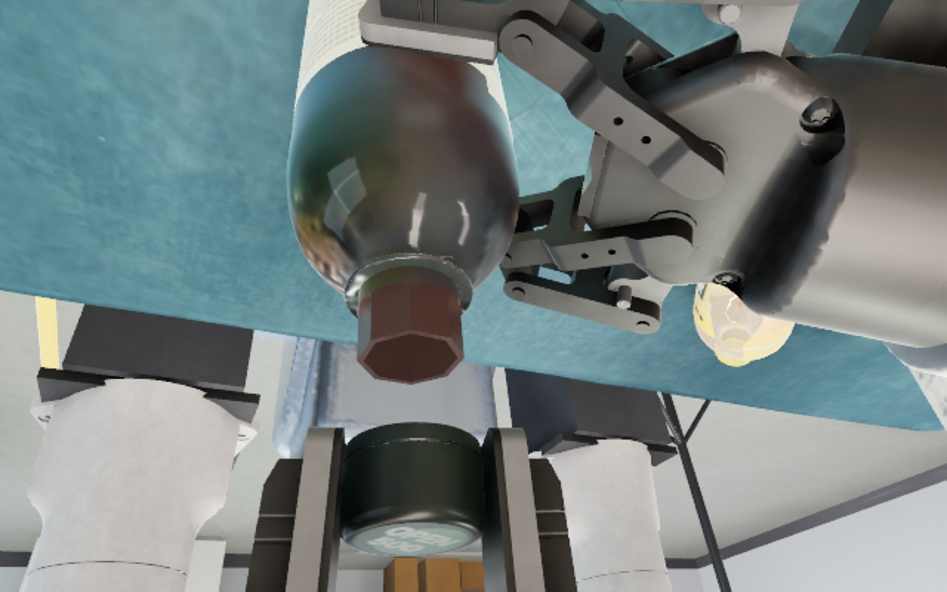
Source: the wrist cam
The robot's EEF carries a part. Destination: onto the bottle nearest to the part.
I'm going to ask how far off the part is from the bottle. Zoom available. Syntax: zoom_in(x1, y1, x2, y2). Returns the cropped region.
zoom_in(290, 240, 580, 530)
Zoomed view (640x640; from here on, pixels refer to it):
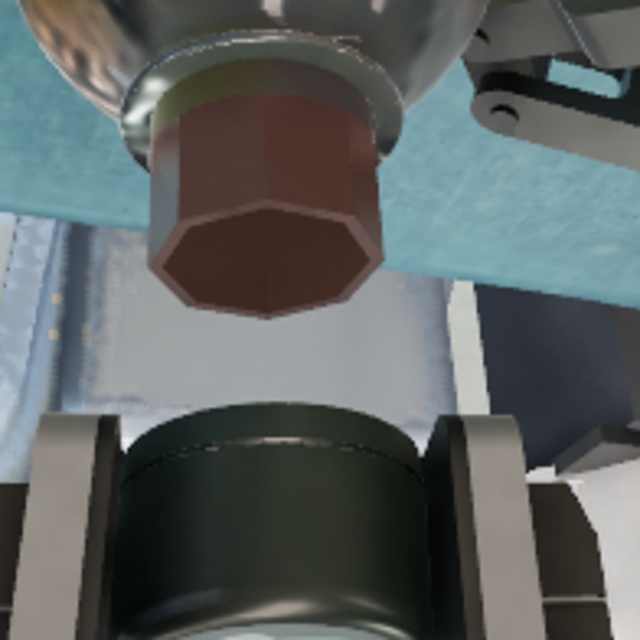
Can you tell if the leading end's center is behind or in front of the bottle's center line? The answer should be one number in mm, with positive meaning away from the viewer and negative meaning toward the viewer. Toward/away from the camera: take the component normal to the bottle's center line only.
5.3
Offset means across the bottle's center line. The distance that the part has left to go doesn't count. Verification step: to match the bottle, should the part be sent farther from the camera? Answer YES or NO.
NO
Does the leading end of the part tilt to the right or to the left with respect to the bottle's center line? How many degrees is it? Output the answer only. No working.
Right, 1 degree
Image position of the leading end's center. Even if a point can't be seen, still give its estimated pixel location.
(272, 464)
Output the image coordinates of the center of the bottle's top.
(266, 264)
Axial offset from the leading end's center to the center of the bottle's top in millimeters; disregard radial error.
19.8 mm
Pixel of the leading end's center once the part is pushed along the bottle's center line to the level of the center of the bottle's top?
(268, 289)
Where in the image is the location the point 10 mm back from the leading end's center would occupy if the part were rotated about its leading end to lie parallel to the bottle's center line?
(274, 565)
